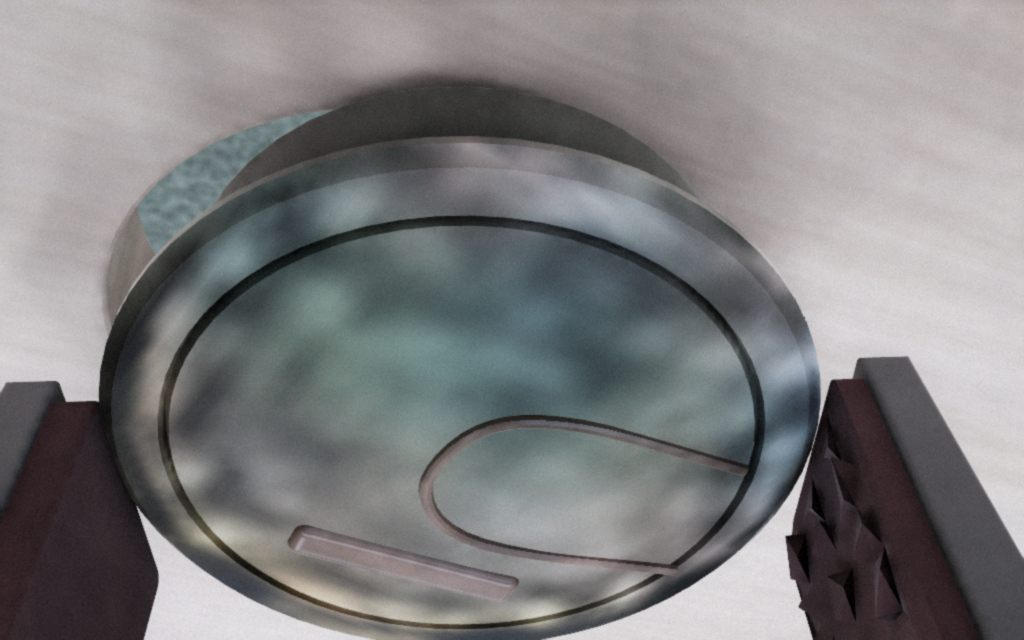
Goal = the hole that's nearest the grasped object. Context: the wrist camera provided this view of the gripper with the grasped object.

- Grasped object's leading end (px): (461, 323)

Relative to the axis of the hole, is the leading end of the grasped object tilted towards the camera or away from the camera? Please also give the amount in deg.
Away, 5°

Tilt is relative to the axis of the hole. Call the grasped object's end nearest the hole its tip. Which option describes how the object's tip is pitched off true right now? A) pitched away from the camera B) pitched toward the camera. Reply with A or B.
A
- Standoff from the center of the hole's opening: 5.8 mm

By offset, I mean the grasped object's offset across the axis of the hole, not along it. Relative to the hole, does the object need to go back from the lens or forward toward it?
Back from the lens, 6.0 mm.

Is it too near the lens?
Yes
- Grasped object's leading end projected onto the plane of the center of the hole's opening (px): (458, 273)
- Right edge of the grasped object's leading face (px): (725, 323)
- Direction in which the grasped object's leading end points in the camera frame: [-0.03, -0.66, 0.75]
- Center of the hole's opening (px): (376, 327)

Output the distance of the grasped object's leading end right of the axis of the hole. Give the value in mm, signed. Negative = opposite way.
+7.1

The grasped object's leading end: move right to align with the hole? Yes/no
No
